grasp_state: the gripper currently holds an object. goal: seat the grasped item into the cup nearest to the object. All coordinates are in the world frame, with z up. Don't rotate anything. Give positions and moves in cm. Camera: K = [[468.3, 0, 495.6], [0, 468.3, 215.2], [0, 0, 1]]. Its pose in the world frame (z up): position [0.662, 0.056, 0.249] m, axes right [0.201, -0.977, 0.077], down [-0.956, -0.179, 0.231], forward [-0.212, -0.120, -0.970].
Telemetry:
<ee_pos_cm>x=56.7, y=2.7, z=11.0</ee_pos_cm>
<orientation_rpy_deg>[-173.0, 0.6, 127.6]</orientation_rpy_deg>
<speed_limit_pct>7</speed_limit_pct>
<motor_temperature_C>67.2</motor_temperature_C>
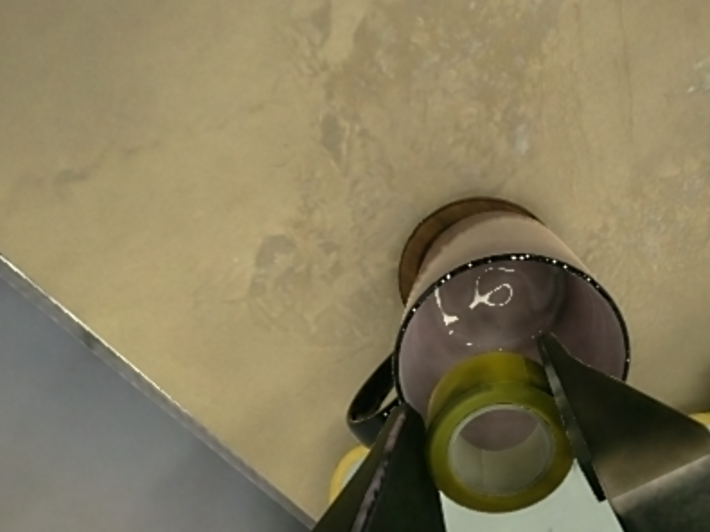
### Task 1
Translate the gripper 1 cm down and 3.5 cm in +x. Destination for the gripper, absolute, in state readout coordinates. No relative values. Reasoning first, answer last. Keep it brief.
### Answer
Now at x=56.7, y=2.7, z=11.0
Move by x=3.5, y=0.0, z=-1.0
x: 56.7 + 3.5 = 60.2
y: 2.7 + 0.0 = 2.7
z: 11.0 - 1.0 = 10.0
So: x=60.2, y=2.7, z=10.0
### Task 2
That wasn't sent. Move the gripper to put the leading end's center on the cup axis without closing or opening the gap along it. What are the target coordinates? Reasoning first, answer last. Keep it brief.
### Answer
Now at x=56.7, y=2.7, z=11.0
Move by x=0.8, y=-0.6, z=0.0
x: 56.7 + 0.8 = 57.5
y: 2.7 - 0.6 = 2.1
z: 11.0 + 0.0 = 11.0
So: x=57.5, y=2.1, z=11.0
